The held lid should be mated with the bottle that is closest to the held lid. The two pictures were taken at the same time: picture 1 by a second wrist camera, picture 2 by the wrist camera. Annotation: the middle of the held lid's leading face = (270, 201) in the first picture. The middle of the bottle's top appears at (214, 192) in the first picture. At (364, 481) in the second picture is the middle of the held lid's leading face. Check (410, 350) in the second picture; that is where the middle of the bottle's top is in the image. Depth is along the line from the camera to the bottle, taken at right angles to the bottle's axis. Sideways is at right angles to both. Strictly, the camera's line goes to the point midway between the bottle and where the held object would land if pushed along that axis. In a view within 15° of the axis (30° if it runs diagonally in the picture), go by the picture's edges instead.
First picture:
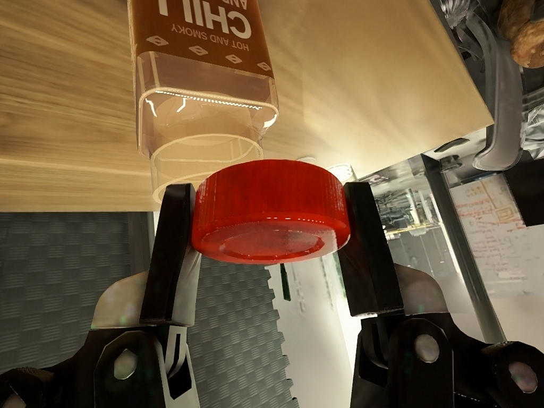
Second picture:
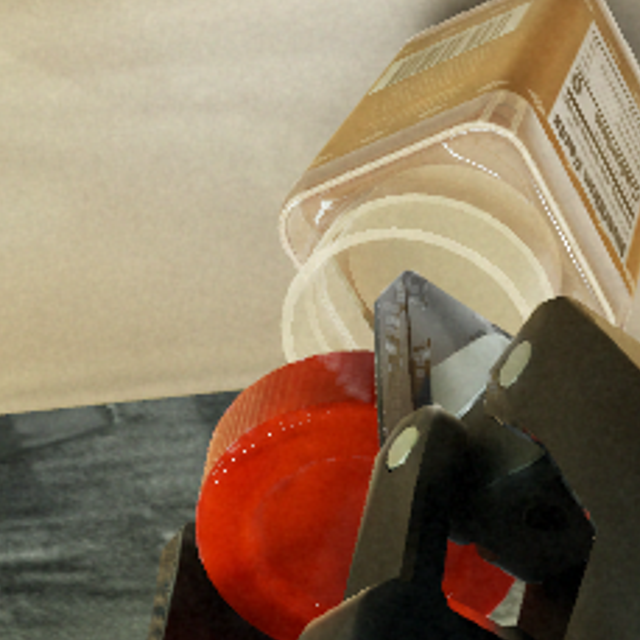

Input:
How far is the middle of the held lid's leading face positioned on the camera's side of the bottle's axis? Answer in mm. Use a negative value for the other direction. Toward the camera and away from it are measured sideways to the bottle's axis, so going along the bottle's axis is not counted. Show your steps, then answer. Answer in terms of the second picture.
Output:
The second picture: leading end at (364, 481), bottle at (410, 350)
The first picture: leading end at (270, 201), bottle at (214, 192)
Let g be the gap along the axis, d the offset away from the second picture's camera, and s the offset to the right in the second picture
s ≈ 2.3 mm
In the second picture it looks 19.2 mm out along the axis: 0.56 g + 0.83 d - 0.01 s = 19.2
In the first picture it looks 4.6 mm out along the axis: 0.95 g - 0.11 d - 0.28 s = 4.6
Solving: g = 7.6 mm, d = 18.0 mm
Answer: -18.0

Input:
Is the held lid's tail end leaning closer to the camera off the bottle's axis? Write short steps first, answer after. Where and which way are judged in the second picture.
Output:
Leading end at (364, 481)
10 mm back along its center line: (362, 525)
If it were straight, that would be at (343, 523)
The difference has a component of 5.3 px closer to the camera
At about 5.62 px/mm, that's 5.3 / 5.62 = 0.9 mm
Its tail end leans asin(0.9 / 10) = 5° that way, so its leading end points farther from the camera
Answer: Yes

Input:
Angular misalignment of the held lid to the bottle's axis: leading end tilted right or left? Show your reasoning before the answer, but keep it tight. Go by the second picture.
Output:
Leading end at (364, 481)
10 mm back along its center line: (362, 525)
If it were straight, that would be at (343, 523)
The difference has a component of 17.3 px right
At about 7.45 px/mm, that's 17.3 / 7.45 = 2.3 mm
Its tail end leans asin(2.3 / 10) = 13° that way, so its leading end points left
Answer: Left
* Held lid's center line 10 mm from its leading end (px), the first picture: (271, 232)
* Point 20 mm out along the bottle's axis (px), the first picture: (223, 253)
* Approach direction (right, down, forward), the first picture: [-0.19, -0.96, 0.22]
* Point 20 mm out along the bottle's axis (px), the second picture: (370, 429)
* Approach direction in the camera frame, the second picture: [0.30, -0.55, 0.78]
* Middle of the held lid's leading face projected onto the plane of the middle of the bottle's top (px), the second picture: (379, 451)
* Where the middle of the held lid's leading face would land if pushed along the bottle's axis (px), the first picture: (265, 177)
